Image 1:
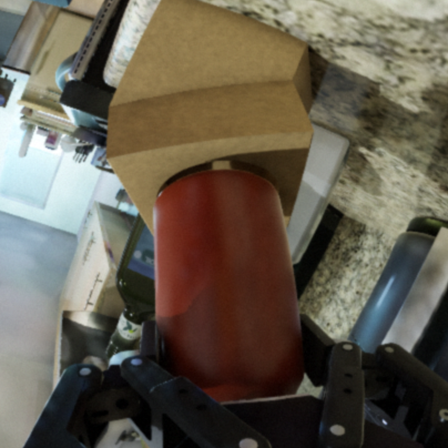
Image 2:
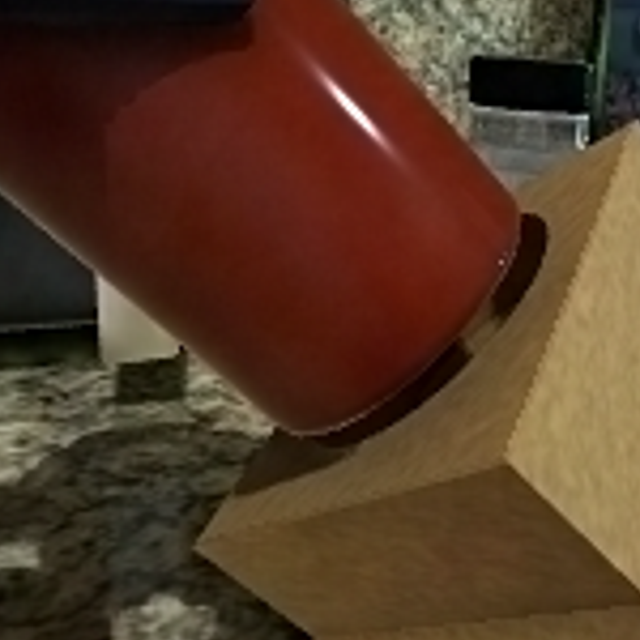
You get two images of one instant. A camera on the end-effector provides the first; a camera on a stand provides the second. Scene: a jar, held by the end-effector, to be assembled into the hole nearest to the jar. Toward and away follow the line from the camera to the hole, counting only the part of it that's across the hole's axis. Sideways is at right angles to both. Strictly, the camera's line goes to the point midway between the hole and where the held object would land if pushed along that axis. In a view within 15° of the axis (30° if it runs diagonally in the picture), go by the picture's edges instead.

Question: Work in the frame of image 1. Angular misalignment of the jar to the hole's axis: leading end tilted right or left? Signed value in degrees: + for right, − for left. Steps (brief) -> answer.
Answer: Leading end at (216, 203)
50 mm back along its center line: (225, 287)
If it were straight, that would be at (226, 287)
The difference has a component of 0.8 px left
At about 1.93 px/mm, that's 0.8 / 1.93 = 0.4 mm
Its rear end leans asin(0.4 / 50) = 0° that way
So: 0
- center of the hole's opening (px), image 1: (218, 198)
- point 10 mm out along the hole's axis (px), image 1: (220, 213)
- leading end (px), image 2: (408, 313)
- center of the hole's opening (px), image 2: (427, 319)
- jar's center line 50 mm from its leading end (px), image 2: (245, 152)
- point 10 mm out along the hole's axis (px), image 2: (399, 290)
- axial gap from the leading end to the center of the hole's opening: 5.7 mm
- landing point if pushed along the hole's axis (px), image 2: (424, 330)
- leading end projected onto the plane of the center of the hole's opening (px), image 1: (214, 194)
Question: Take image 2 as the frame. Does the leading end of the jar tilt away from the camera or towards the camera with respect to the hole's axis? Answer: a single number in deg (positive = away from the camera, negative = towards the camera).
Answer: +1
